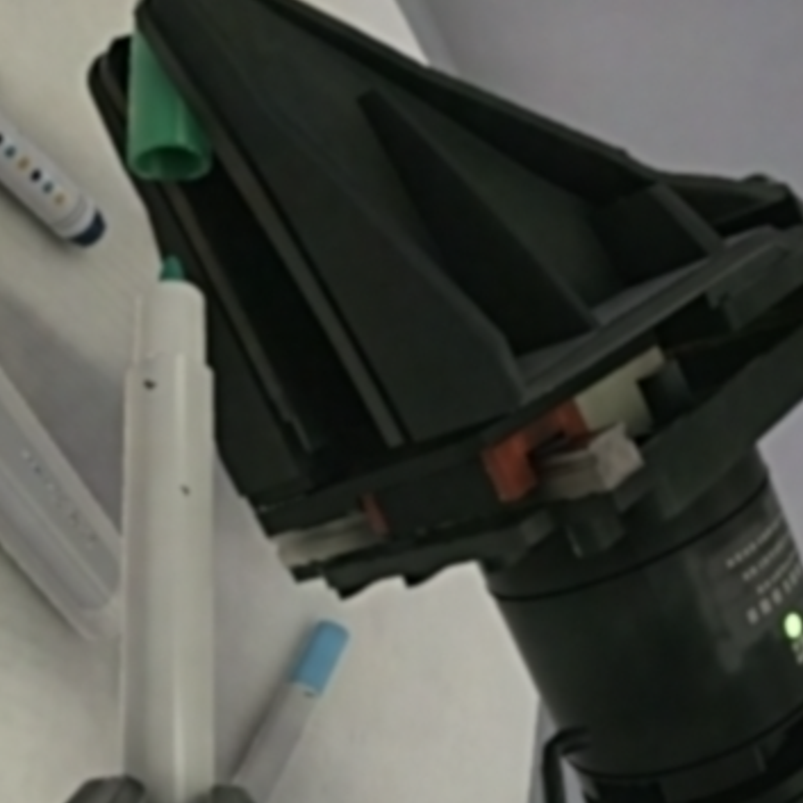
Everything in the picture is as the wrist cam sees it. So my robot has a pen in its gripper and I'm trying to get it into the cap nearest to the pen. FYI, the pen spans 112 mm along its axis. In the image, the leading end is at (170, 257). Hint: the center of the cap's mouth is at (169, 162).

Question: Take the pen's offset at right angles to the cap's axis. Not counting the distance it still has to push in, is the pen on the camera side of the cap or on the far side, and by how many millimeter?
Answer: On the far side, 3 mm.

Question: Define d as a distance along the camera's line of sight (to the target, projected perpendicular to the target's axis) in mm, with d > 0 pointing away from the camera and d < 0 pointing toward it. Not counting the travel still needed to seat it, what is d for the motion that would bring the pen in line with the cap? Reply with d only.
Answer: -3

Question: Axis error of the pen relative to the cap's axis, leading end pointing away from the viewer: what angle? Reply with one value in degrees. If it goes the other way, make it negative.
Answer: 5

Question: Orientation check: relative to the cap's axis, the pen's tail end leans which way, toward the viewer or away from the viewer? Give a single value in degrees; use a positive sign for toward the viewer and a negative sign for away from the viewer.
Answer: 5

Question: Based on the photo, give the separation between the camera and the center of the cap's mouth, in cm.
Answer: 17.0 cm

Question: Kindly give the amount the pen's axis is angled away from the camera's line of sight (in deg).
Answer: 60 deg

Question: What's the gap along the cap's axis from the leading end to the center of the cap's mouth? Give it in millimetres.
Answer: 14 mm

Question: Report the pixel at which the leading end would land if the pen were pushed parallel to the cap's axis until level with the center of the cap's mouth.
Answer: (171, 173)
